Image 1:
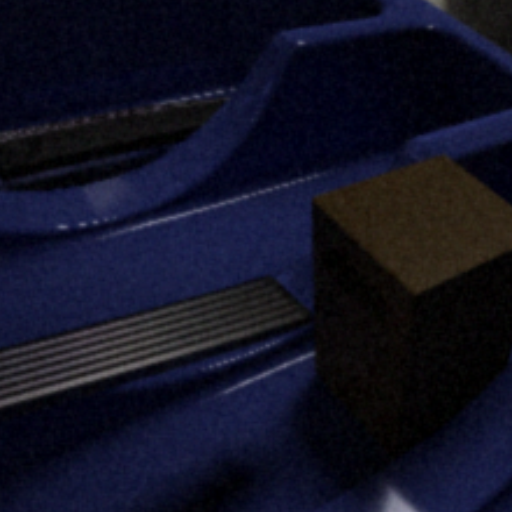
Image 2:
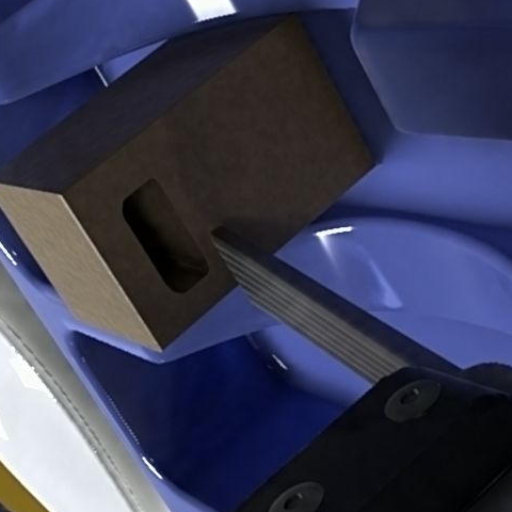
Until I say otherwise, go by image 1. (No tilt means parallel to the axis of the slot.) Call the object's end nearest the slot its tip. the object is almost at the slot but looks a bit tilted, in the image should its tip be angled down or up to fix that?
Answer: its tip should be angled up.
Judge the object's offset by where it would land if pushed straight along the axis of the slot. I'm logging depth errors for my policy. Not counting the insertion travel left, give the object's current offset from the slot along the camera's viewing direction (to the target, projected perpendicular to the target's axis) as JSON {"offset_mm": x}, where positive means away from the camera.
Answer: {"offset_mm": 8.4}
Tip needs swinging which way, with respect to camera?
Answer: Toward the camera.
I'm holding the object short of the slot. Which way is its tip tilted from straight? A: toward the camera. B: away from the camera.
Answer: B
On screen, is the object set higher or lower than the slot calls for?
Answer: higher
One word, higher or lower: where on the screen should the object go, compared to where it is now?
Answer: lower
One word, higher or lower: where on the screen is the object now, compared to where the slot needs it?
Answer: higher
